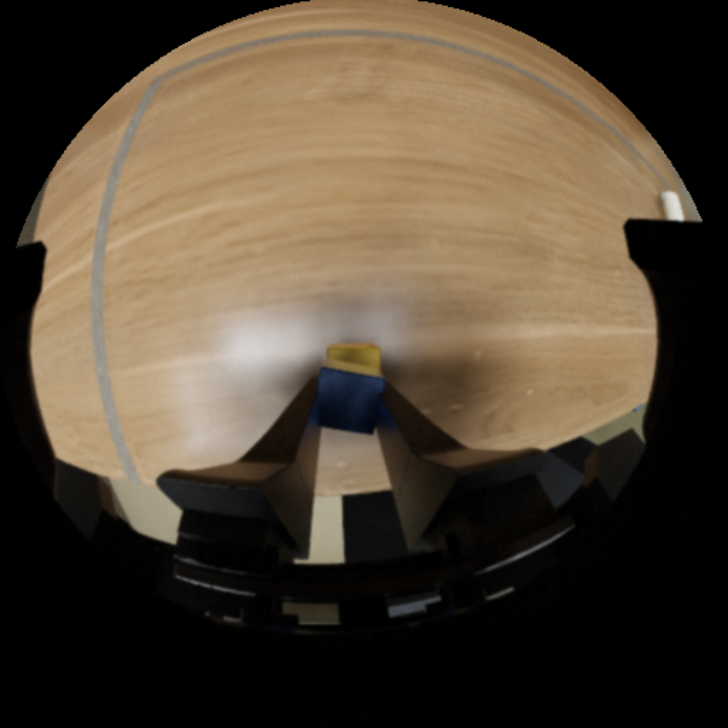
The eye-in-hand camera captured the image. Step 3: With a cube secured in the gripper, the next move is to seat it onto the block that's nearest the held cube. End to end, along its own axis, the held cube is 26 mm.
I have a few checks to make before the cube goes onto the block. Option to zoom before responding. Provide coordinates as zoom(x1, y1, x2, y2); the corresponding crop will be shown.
zoom(270, 310, 420, 460)
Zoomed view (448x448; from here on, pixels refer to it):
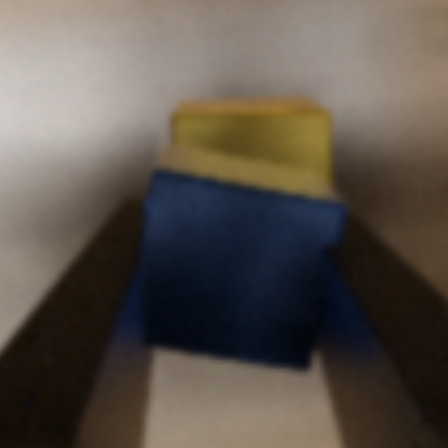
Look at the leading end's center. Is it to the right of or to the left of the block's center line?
Left
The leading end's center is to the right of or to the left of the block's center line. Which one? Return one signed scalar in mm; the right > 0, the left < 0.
-4.8
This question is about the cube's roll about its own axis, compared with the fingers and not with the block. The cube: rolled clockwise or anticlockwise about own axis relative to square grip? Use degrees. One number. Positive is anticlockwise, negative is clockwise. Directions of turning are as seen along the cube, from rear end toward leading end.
-13
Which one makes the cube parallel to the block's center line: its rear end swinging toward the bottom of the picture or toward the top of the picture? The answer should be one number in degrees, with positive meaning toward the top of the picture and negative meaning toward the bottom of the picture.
-1
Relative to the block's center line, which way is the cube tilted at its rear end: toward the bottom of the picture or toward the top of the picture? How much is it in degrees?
1 deg up
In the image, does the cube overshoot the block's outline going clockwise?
Yes.
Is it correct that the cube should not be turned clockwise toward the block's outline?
Yes
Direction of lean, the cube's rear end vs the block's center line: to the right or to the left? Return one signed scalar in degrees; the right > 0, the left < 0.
0
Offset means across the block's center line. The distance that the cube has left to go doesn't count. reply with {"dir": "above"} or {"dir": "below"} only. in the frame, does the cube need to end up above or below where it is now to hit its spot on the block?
{"dir": "above"}
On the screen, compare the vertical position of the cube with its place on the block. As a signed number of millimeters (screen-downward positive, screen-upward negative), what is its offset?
+4.8 mm
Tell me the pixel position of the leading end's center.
(227, 229)
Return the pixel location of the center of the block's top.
(254, 190)
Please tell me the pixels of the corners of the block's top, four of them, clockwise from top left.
(169, 114), (332, 108), (334, 262), (178, 270)
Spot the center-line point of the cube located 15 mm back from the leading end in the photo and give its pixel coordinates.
(231, 254)
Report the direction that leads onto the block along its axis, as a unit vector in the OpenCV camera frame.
[-0.10, -0.16, 0.98]
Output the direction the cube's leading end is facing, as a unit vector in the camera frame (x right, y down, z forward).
[-0.10, -0.15, 0.98]
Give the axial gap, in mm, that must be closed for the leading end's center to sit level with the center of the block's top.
Can't tell exactly from nearly end-on: about 3 to 17 mm. A look from the side would help.
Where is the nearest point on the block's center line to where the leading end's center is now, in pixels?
(257, 200)
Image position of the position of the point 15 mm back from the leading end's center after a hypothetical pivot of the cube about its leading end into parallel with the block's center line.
(230, 255)
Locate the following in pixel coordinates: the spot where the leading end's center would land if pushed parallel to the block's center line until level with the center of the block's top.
(226, 218)
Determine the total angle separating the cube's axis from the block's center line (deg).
1
